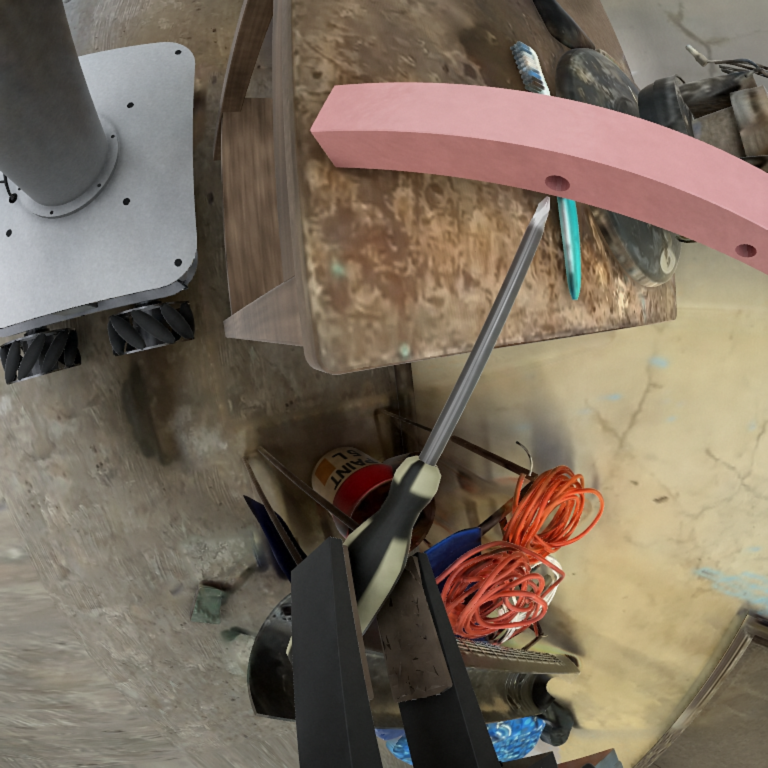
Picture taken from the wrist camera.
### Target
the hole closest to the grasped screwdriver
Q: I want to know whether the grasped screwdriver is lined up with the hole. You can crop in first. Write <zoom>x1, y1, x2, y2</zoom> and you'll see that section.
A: <zoom>440, 110, 620, 290</zoom>
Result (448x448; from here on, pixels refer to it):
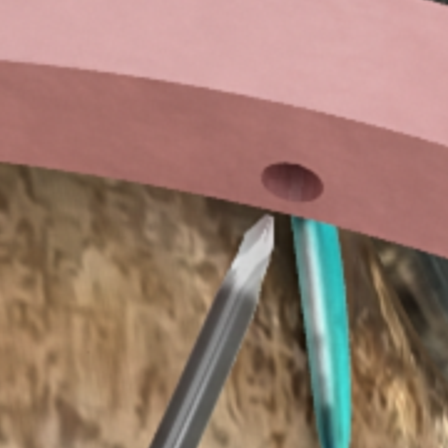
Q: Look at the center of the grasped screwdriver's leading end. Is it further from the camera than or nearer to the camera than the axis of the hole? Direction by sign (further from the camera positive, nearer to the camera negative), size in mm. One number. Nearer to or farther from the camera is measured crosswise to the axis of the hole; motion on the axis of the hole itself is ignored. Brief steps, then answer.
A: Leading end at (269, 217), hole at (292, 182)
Gap along the axis ≈ 9.8 mm
Pushed straight in, it lands at (278, 161)
Its miss has a component of 17.9 px nearer to the camera
Scale that way ≈ 4.31 px/mm
Offset = 17.9 / 4.31 = 4.2 mm
Answer: -4.2
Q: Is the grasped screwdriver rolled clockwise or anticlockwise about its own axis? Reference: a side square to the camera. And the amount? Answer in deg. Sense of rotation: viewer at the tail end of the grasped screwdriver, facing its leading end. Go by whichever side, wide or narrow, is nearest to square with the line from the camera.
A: anticlockwise, 7°
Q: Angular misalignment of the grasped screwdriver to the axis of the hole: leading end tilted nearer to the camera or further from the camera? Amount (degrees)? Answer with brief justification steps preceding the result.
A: If it were straight, the grasped screwdriver would be seen about 55° from end-on
It's seen about 56° from end-on
Its tail end leans 56 - 55 = 1° further from the camera, so its leading end points nearer to the camera
Answer: nearer, 1°
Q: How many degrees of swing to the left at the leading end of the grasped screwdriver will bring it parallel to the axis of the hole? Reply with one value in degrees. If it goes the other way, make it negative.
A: 10
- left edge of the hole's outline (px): (260, 175)
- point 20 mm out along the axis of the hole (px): (272, 300)
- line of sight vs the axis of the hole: 52°
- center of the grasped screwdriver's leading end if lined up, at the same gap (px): (283, 238)
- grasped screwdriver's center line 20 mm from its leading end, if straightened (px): (246, 346)
